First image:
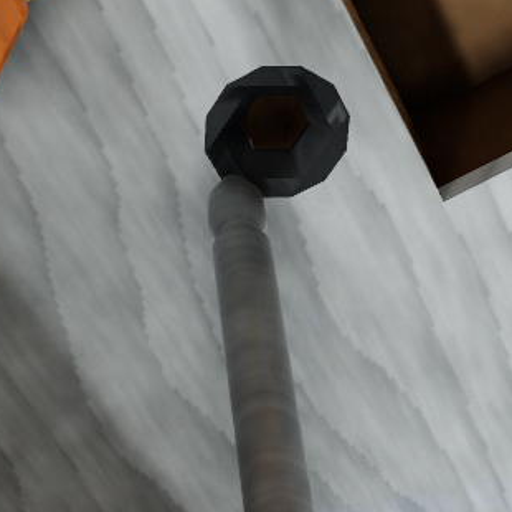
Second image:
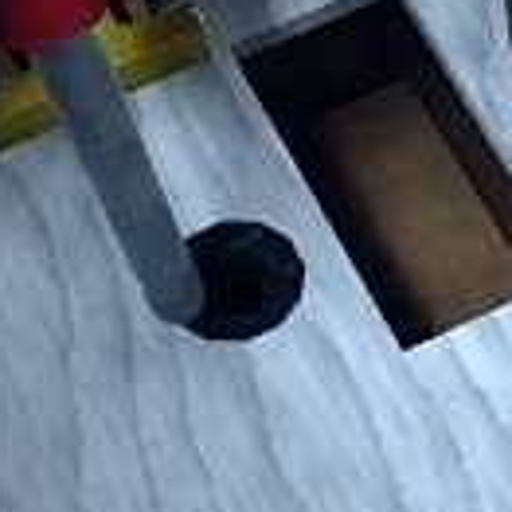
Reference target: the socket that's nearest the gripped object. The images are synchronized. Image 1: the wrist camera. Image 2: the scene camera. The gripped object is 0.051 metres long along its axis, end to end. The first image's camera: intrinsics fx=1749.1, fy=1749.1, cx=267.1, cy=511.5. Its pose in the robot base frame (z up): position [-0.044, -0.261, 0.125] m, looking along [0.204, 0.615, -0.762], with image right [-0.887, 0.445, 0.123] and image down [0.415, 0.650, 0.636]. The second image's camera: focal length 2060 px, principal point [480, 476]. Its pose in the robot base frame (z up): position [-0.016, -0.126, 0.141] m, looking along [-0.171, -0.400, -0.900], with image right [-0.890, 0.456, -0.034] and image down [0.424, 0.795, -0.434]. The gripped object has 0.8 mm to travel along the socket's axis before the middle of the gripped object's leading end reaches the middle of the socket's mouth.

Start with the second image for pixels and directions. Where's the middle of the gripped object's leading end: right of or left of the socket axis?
left
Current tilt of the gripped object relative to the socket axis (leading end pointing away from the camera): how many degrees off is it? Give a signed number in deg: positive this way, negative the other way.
4
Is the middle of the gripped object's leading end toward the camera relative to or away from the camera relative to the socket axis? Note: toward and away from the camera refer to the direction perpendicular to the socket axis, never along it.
toward
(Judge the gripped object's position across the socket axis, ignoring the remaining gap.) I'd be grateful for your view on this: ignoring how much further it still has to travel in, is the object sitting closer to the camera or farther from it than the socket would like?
closer
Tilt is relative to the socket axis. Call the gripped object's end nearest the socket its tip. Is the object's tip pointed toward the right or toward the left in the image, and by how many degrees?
Toward the right, 3°
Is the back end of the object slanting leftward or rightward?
It slants leftward.
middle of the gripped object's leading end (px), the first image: [231, 182]
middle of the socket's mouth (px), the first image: [277, 133]
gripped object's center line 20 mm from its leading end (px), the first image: [258, 365]
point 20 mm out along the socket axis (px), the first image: [319, 289]
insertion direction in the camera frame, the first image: [-0.12, -0.64, 0.76]
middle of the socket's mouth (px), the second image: [234, 280]
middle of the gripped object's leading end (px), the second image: [184, 314]
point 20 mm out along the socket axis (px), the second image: [189, 113]
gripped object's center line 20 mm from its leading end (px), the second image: [120, 172]
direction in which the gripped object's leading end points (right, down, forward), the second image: [0.06, 0.36, 0.93]
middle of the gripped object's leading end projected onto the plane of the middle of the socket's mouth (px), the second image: [185, 320]
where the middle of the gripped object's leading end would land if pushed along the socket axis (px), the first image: [230, 177]
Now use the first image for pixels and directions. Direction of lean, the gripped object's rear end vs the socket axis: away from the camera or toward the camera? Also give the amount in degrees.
away, 4 degrees
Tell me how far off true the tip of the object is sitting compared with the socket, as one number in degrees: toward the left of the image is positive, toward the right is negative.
-2°
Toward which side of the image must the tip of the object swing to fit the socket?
Left
